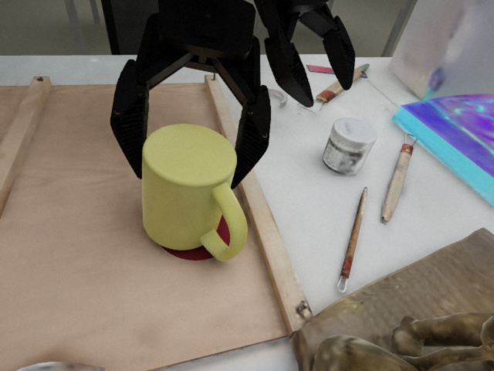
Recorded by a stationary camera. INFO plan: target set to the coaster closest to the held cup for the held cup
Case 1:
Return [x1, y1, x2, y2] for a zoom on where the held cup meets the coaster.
[80, 100, 290, 310]
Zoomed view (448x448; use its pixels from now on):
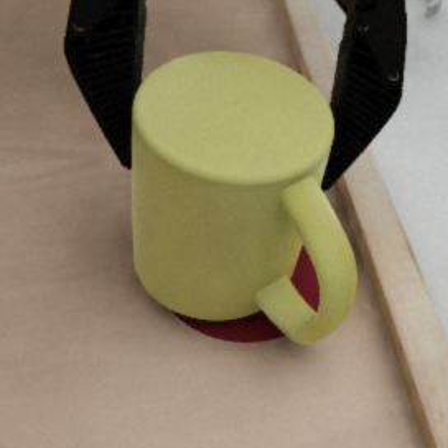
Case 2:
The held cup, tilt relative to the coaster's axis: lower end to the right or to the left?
Left
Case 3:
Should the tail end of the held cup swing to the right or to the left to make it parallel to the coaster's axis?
Left
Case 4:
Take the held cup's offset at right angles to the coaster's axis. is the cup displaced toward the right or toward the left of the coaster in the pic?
toward the left
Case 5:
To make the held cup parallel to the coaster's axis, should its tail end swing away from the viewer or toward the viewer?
Away
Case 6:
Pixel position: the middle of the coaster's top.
(251, 262)
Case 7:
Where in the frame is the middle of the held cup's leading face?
(216, 252)
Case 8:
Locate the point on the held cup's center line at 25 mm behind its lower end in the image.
(221, 220)
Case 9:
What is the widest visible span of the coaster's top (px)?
185
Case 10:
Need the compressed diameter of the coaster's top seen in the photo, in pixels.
143
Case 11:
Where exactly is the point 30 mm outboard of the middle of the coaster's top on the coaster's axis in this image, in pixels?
(250, 223)
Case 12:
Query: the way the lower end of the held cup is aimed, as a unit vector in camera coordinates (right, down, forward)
[-0.23, 0.68, 0.69]
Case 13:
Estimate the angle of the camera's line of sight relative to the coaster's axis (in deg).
38
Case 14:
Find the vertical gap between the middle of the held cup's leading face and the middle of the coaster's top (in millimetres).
7.4
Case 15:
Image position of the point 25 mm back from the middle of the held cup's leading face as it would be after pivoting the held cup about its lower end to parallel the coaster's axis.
(214, 219)
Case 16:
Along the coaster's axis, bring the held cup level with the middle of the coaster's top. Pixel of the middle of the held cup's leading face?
(217, 262)
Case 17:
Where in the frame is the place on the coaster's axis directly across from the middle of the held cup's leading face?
(251, 253)
